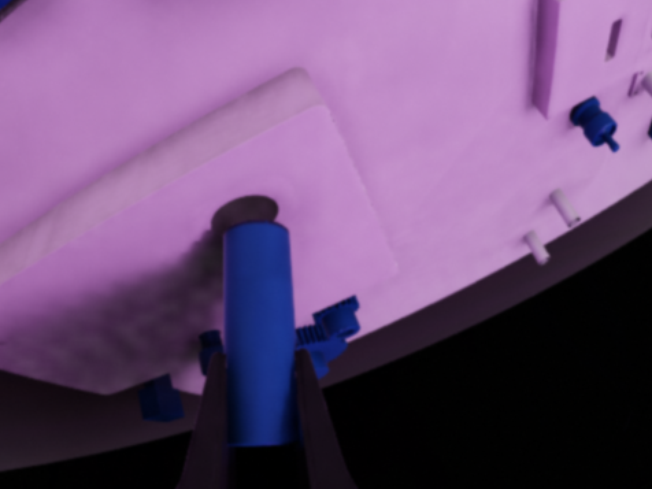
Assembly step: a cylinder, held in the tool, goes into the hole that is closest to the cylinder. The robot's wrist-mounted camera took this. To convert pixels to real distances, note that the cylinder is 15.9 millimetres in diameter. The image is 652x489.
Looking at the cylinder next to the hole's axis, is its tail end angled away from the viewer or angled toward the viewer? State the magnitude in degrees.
Away, 5°
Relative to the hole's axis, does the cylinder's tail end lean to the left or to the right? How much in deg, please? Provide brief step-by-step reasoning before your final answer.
Leading end at (256, 233)
30 mm back along its center line: (260, 356)
If it were straight, that would be at (293, 347)
The difference has a component of 34.8 px to the left
At about 4.65 px/mm, that's 34.8 / 4.65 = 7.5 mm
Its tail end leans asin(7.5 / 30) = 14° that way, so its leading end points to the right
Answer: Left, 14°
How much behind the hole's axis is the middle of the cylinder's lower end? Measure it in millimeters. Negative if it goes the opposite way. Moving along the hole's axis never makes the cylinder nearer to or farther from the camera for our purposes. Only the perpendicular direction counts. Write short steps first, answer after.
Leading end at (256, 233), hole at (245, 217)
Gap along the axis ≈ 5.7 mm
Pushed straight in, it lands at (250, 215)
Its miss has a component of 1.1 px toward the viewer
Scale that way ≈ 2.25 px/mm
Offset = 1.1 / 2.25 = 0.5 mm
Answer: -0.5
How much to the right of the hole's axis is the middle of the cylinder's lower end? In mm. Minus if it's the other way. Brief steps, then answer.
Leading end at (256, 233), hole at (245, 217)
Gap along the axis ≈ 5.7 mm
Pushed straight in, it lands at (250, 215)
Its miss has a component of 6.0 px to the right
Scale that way ≈ 4.01 px/mm
Offset = 6.0 / 4.01 = 1.5 mm
Answer: 1.5
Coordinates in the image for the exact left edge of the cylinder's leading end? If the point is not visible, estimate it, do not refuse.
(224, 236)
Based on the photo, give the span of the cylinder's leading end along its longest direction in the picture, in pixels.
65 px
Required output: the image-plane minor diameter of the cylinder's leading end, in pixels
29 px
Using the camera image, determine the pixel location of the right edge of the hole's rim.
(278, 207)
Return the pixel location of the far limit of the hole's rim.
(251, 235)
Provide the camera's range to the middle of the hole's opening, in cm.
11.4 cm
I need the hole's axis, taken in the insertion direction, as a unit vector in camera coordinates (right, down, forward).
[-0.28, -0.79, 0.55]
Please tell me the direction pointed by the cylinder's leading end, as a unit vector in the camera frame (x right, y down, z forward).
[-0.05, -0.88, 0.48]
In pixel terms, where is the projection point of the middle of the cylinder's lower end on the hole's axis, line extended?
(251, 236)
